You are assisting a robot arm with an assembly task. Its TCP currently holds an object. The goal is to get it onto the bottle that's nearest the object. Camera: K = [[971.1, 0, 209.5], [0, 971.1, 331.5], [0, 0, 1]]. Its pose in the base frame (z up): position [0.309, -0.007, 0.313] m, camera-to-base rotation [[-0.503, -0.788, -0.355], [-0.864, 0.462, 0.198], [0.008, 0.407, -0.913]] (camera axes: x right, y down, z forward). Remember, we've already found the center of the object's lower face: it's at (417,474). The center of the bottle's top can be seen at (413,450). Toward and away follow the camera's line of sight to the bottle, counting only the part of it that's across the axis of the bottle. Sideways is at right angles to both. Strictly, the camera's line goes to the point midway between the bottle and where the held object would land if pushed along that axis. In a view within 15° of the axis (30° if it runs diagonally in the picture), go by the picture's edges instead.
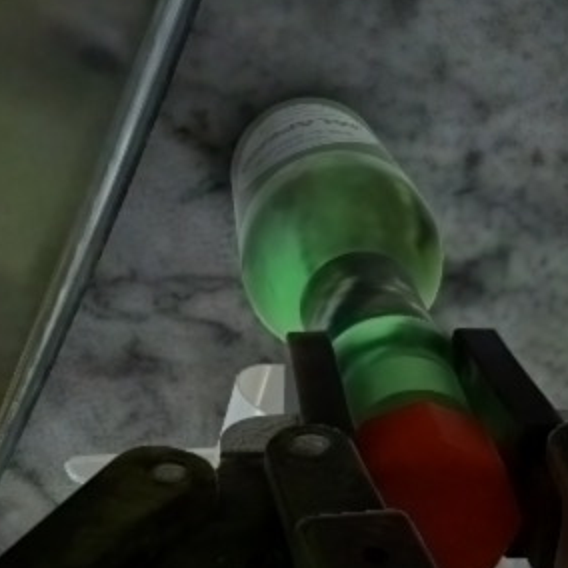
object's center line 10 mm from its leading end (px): (432,512)
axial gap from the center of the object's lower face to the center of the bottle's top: 10.1 mm
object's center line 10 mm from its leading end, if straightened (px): (432,512)
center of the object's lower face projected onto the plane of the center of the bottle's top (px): (405,439)

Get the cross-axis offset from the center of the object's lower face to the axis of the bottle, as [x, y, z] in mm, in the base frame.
[-2.4, -0.3, 0.0]

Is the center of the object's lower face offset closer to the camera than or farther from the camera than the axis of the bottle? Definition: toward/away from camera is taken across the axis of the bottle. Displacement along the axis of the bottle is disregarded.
closer

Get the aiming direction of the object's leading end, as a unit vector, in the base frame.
[-0.01, 0.00, -1.00]

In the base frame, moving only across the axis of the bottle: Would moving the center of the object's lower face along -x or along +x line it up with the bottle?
-x

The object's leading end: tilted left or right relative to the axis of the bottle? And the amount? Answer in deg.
0°

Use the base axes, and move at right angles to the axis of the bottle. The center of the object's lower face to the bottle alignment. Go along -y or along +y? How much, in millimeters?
-y, 0.3 mm
